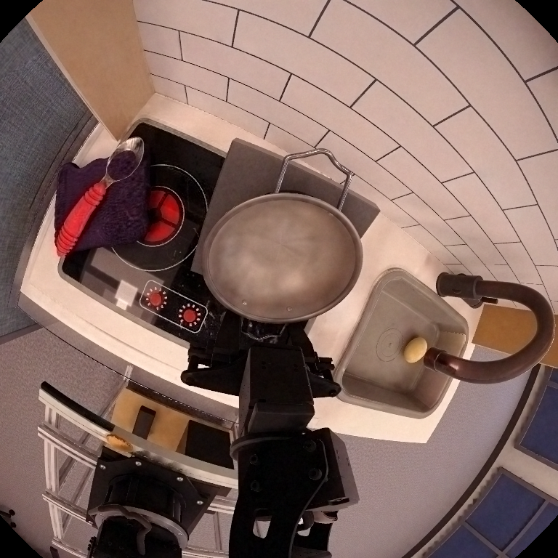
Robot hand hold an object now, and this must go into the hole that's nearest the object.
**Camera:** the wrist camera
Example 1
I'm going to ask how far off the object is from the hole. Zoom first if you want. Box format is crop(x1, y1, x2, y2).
crop(230, 150, 430, 350)
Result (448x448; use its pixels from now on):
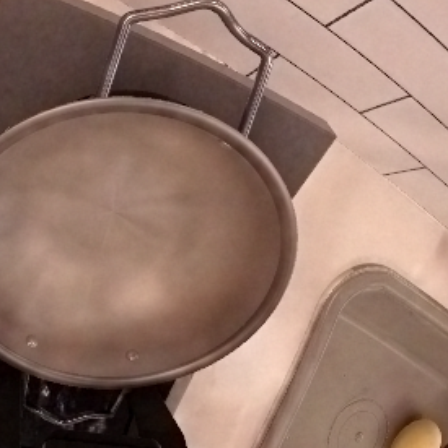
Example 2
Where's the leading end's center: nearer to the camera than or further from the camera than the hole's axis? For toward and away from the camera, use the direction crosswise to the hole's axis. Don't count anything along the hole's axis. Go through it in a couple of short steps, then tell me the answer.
Leading end at (113, 210), hole at (127, 194)
Gap along the axis ≈ 20.0 mm
Pushed straight in, it lands at (115, 179)
Its miss has a component of 14.6 px nearer to the camera
Scale that way ≈ 2.51 px/mm
Offset = 14.6 / 2.51 = 5.8 mm
So: Nearer
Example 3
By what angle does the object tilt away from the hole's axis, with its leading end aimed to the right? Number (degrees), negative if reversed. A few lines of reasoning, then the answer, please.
Leading end at (113, 210)
30 mm back along its center line: (118, 270)
If it were straight, that would be at (108, 269)
The difference has a component of 9.6 px to the right
At about 3.73 px/mm, that's 9.6 / 3.73 = 2.6 mm
Its rear end leans asin(2.6 / 30) = 5° that way, so its leading end points to the left
So: -5
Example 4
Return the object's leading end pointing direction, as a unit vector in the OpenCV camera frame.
[-0.04, -0.65, 0.76]
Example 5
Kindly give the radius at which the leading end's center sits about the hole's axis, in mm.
7.3 mm
